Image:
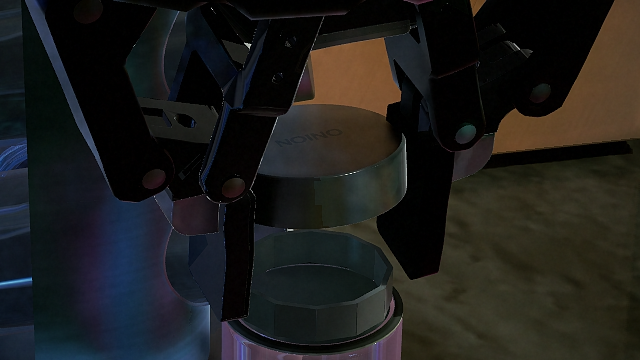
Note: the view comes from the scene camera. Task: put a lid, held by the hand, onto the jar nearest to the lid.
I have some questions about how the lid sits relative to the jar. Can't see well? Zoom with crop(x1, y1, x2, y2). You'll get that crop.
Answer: crop(200, 90, 470, 360)
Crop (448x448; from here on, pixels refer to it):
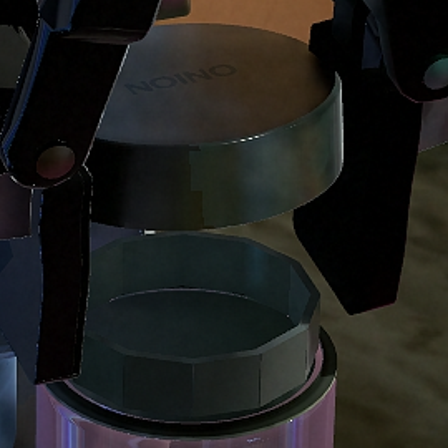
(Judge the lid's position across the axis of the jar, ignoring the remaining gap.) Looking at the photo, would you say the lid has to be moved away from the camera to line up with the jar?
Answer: Yes
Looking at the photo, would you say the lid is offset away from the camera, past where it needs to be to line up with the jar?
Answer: No
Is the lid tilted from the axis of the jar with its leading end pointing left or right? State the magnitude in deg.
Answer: 4° right
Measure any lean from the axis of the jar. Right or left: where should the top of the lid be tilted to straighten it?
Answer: right
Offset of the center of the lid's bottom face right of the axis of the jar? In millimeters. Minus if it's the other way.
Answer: -0.7
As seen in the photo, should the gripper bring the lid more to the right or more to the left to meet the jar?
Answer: It should bring it more to the right.
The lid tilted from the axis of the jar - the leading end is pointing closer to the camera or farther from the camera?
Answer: Closer
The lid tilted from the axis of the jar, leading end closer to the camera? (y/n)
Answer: Yes
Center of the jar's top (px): (188, 294)
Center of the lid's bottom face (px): (186, 165)
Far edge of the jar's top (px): (189, 229)
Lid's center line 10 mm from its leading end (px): (183, 99)
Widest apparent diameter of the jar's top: 261 px
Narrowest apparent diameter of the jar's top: 132 px
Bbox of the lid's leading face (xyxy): [29, 102, 342, 232]
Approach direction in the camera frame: [-0.02, 0.88, 0.47]
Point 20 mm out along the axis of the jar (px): (191, 170)
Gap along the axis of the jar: 23.1 mm
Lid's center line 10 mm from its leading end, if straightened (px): (187, 101)
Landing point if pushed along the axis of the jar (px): (183, 309)
